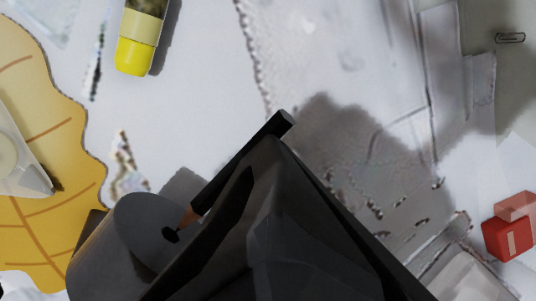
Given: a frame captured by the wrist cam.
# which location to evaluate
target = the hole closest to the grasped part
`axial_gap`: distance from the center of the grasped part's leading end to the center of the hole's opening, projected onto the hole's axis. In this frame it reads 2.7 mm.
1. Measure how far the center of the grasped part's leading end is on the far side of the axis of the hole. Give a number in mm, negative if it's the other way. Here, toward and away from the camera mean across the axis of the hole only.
-2

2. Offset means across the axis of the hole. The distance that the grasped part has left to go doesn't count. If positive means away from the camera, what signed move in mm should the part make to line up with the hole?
+2 mm

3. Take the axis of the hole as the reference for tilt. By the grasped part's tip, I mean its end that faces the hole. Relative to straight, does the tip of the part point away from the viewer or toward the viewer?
away

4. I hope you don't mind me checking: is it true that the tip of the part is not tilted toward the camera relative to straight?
Yes

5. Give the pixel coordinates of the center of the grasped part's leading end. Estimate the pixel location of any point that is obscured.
(174, 233)

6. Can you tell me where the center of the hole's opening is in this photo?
(170, 234)

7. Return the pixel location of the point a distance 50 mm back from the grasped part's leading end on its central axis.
(259, 146)

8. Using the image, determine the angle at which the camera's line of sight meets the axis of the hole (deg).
57.7°

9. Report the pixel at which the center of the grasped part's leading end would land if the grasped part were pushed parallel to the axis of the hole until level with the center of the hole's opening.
(170, 237)

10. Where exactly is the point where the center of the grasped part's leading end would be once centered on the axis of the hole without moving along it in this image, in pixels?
(174, 230)

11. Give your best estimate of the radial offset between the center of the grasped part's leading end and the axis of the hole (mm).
2 mm
